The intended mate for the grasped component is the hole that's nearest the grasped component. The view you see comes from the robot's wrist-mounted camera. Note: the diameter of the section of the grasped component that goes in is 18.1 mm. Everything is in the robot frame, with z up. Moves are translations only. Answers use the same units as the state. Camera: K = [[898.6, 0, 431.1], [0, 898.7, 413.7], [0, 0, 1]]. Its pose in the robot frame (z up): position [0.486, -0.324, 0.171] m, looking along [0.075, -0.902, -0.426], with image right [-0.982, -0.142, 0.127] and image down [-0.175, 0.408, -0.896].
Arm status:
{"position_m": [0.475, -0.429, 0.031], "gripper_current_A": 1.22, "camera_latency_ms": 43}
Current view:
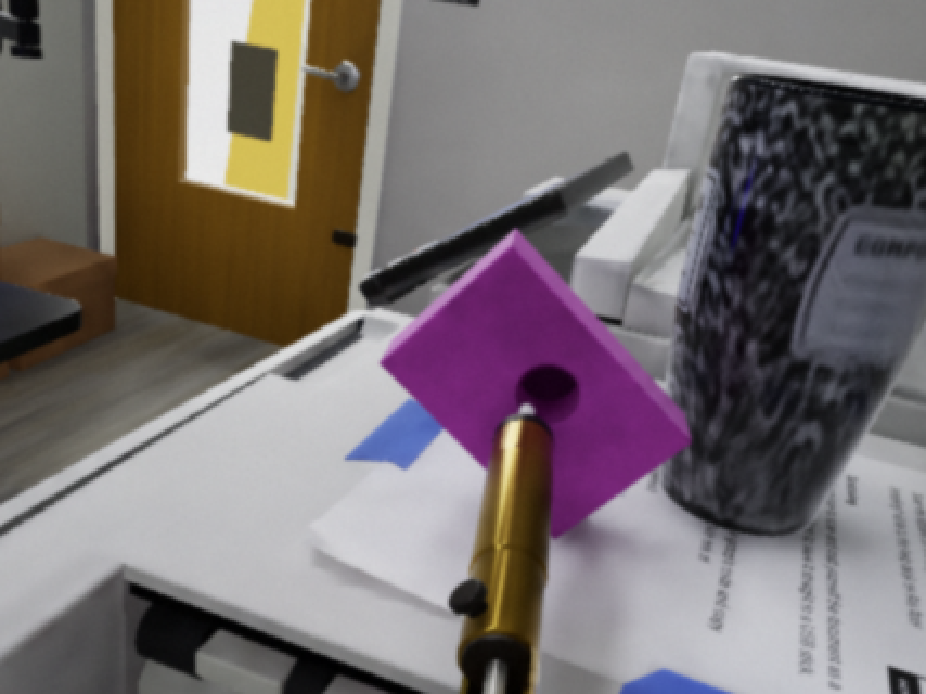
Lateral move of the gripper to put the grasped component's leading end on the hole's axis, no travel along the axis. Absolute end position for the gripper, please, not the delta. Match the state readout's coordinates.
[0.469, -0.429, 0.038]

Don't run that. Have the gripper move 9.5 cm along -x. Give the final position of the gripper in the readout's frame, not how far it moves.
[0.380, -0.429, 0.031]
